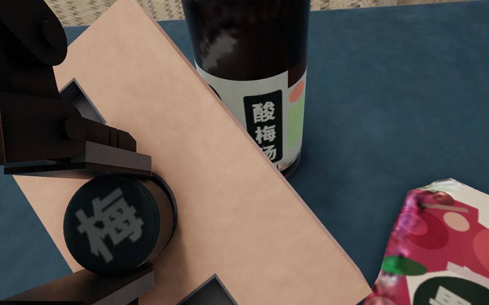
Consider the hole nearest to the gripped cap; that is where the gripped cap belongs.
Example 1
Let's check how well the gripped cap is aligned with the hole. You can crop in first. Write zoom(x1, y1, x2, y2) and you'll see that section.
zoom(50, 90, 250, 290)
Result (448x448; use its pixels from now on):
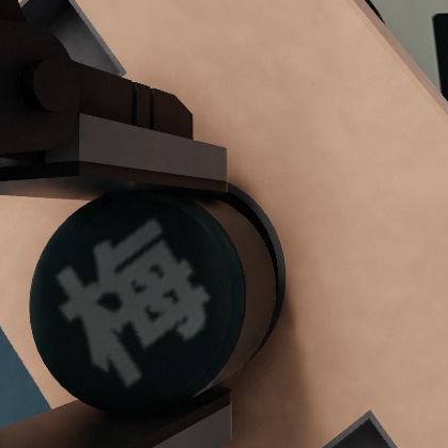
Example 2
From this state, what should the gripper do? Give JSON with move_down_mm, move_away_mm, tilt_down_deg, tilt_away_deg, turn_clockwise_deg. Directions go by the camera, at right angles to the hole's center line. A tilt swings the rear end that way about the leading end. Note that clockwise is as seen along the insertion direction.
{"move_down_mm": -1.7, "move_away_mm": 1.5, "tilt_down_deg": 1, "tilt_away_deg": 6, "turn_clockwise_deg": 0}
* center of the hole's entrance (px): [187, 277]
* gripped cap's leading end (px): [180, 291]
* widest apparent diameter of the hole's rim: 193 px
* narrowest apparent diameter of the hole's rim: 175 px
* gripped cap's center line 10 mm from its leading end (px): [149, 297]
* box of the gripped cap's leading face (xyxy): [86, 192, 276, 392]
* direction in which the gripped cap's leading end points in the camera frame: [0.08, 0.12, 0.99]
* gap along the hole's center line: 5.4 mm
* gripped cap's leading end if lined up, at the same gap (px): [169, 281]
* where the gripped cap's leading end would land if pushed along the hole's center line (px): [198, 287]
